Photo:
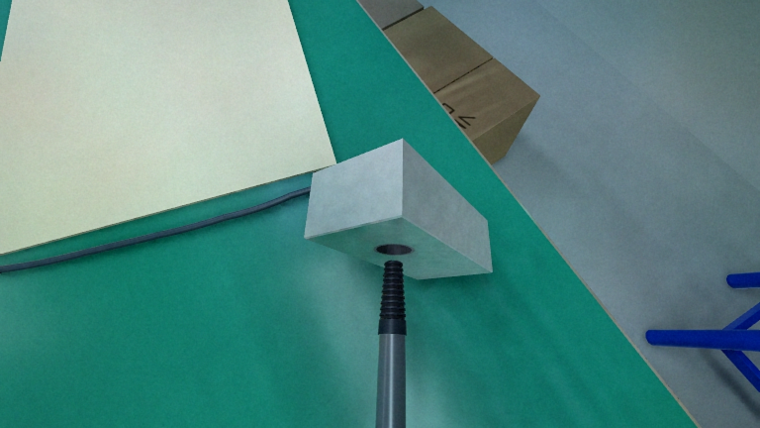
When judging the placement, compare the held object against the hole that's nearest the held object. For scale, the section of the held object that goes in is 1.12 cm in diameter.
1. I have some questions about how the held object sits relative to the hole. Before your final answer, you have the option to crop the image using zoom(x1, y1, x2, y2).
zoom(310, 210, 440, 340)
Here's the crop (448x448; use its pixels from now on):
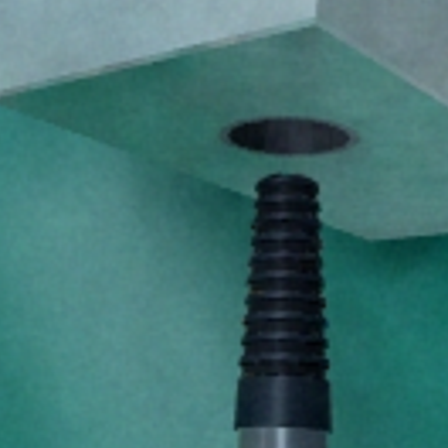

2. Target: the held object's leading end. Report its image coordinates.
(287, 179)

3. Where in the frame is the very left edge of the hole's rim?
(227, 136)

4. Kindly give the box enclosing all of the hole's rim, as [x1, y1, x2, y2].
[228, 119, 349, 154]

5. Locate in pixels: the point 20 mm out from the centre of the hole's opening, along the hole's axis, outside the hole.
(285, 283)

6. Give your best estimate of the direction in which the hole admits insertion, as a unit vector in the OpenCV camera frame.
[0.04, -0.92, 0.39]

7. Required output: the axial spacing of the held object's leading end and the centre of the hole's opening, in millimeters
8

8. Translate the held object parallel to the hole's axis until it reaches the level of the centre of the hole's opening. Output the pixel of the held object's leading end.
(288, 123)

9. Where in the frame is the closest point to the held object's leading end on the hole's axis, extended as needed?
(287, 191)

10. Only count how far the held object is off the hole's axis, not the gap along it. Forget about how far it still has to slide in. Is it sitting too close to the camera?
Yes

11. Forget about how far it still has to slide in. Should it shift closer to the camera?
No

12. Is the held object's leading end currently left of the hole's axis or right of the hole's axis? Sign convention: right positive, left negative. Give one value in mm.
0

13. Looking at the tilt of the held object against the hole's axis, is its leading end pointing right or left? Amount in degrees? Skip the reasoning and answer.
0°

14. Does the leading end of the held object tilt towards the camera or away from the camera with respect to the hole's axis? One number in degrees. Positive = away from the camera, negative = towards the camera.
3
